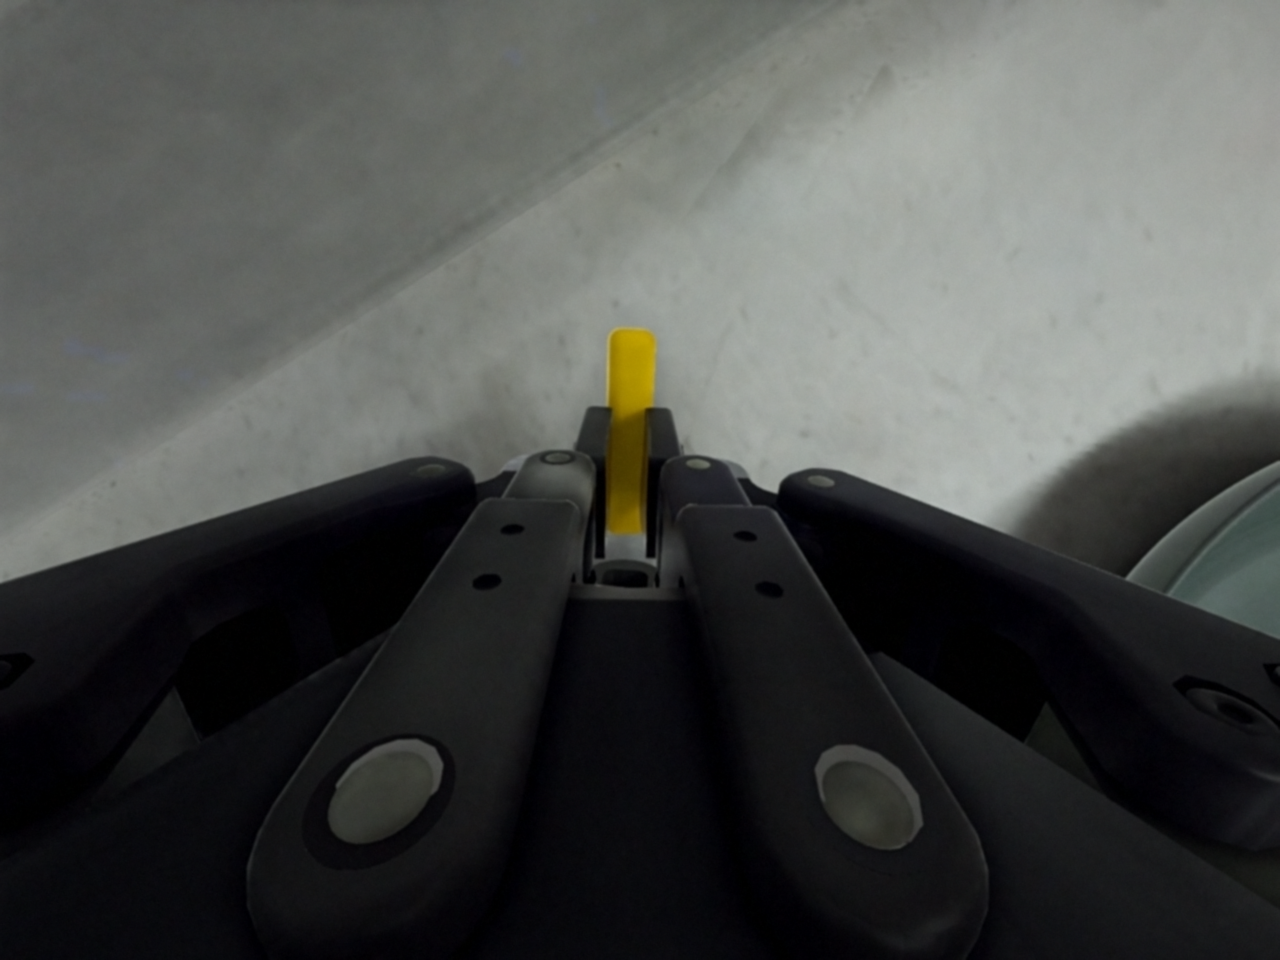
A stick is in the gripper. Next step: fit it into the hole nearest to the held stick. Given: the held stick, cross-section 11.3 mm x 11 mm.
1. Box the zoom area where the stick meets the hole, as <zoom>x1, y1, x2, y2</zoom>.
<zoom>490, 330, 770, 610</zoom>
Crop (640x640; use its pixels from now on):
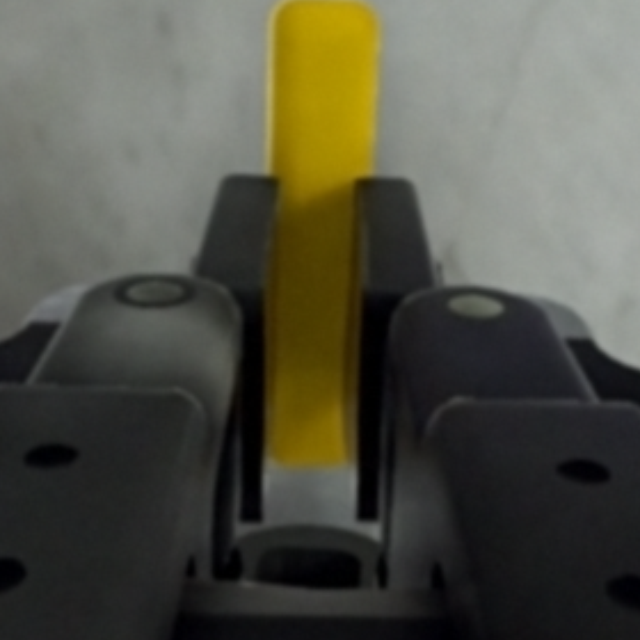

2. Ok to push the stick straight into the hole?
Not yet. Twist the stick 11° clockwise, as seen from its tail end. Then slide it straight in.

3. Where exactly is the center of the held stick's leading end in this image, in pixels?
[308, 454]

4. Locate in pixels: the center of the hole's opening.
[307, 576]

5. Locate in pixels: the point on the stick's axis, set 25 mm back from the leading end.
[315, 253]

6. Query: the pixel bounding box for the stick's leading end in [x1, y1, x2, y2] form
[263, 435, 356, 475]

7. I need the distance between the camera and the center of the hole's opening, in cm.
14.2 cm

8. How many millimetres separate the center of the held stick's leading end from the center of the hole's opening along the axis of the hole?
17 mm

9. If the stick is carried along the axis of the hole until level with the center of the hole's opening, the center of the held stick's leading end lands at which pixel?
[304, 574]

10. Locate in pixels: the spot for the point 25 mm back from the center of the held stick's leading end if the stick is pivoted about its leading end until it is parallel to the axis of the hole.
[314, 254]

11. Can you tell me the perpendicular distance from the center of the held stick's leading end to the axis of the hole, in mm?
0

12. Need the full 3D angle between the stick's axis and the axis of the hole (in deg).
0
